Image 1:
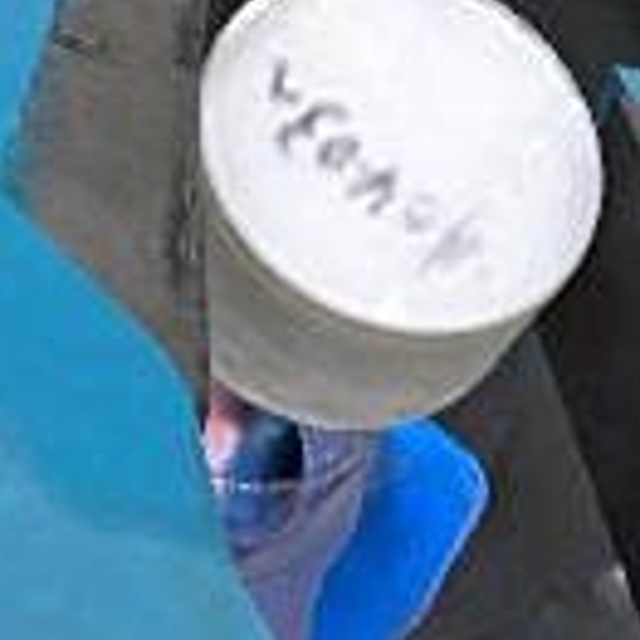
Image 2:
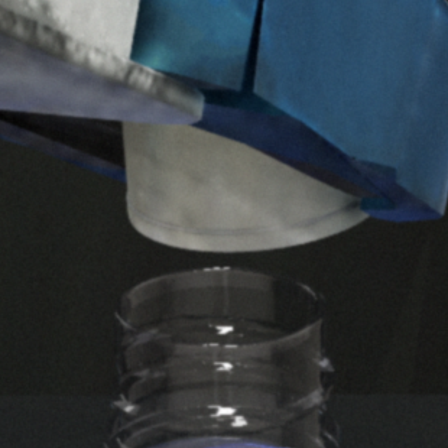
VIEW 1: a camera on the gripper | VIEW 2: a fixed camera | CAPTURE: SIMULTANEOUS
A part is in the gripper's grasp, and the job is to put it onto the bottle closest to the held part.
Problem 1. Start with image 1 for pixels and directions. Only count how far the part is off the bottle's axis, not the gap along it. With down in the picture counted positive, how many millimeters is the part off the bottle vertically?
-6.1 mm

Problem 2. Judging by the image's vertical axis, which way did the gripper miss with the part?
Up

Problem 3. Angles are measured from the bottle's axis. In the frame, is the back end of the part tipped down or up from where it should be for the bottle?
down

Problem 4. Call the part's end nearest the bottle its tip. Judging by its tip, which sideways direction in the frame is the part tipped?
Right

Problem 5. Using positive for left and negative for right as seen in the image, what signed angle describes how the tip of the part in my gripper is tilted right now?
-5°

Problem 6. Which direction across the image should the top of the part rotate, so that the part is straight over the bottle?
Right

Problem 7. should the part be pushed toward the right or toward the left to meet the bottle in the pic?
toward the left

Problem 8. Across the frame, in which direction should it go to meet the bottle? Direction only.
left
